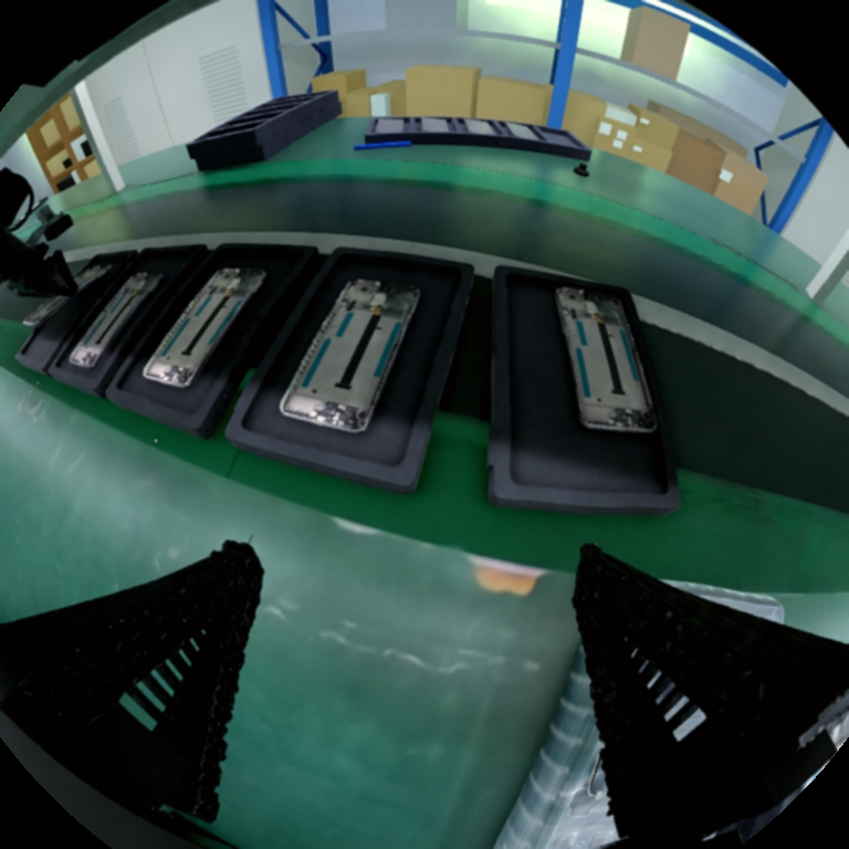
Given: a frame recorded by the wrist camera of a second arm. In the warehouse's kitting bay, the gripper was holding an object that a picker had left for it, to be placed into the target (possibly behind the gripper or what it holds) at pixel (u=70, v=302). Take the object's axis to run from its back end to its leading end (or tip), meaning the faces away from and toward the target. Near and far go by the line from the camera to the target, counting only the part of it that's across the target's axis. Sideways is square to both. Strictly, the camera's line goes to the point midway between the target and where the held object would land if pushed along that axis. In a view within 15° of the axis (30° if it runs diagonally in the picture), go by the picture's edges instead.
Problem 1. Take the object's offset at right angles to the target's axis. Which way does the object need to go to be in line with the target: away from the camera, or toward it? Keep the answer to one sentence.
It needs to go away from the camera.
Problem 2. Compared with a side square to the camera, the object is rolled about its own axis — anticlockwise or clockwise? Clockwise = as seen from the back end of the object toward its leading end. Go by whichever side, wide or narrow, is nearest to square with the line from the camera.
Anticlockwise
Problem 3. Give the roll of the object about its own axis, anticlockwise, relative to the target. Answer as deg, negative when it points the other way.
1
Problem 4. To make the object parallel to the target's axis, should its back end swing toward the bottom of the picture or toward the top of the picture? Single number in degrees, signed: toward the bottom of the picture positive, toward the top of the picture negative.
13
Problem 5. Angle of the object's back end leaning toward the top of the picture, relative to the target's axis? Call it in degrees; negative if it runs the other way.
13
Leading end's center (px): [67, 295]
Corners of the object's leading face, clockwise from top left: [23, 325], [93, 270], [113, 268], [37, 327]
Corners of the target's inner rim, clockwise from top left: [94, 257], [130, 253], [44, 362], [19, 353]
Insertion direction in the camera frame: [-0.01, 0.48, 0.88]
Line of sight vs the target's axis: 71°
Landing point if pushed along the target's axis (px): [74, 304]
